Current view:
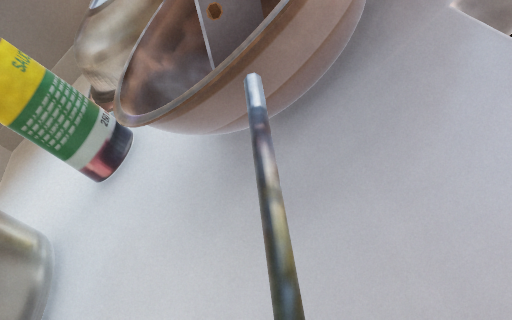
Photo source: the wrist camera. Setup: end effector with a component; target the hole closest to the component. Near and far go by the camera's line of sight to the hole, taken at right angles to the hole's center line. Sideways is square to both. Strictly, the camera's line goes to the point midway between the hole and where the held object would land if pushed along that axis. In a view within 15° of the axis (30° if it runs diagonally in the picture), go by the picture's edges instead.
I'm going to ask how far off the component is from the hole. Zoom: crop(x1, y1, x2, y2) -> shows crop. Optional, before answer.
crop(160, 0, 300, 140)
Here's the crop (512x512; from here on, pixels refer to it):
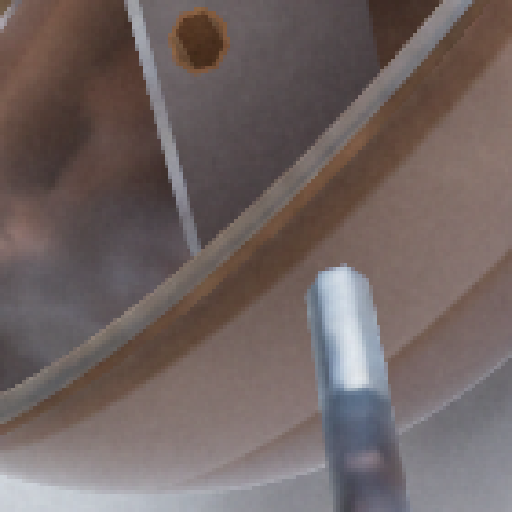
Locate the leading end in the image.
(339, 298)
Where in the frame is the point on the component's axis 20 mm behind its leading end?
(352, 379)
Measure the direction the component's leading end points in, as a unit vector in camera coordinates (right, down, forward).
[-0.07, -0.55, 0.83]
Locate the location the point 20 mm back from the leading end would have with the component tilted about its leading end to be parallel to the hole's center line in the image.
(380, 373)
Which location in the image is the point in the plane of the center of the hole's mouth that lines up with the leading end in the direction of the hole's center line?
(185, 22)
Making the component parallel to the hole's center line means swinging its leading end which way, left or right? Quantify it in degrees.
8 degrees left
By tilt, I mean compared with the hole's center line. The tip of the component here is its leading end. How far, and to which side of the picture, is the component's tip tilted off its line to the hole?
8° to the right
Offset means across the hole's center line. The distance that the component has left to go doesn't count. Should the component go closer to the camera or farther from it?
Farther
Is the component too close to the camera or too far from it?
Too close
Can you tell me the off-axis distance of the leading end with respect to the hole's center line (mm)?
4.0
